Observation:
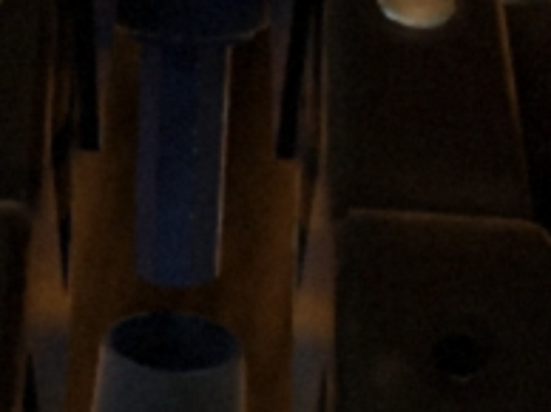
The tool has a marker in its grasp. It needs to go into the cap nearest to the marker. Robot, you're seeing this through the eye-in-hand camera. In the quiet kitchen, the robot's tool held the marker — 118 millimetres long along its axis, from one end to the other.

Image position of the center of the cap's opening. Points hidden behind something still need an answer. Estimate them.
(173, 341)

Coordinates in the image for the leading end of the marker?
(176, 269)

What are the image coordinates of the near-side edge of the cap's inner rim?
(171, 371)

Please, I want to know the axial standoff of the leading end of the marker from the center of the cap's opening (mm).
7.3

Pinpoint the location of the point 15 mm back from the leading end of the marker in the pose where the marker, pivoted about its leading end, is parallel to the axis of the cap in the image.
(186, 131)

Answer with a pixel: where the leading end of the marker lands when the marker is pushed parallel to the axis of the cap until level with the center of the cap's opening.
(172, 333)

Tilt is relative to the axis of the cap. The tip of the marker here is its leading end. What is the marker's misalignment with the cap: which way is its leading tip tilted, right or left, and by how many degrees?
Right, 2 degrees

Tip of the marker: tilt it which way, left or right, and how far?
2° to the left

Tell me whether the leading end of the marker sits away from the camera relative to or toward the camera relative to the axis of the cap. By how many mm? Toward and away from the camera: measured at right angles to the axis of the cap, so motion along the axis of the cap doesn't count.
1.8 mm away
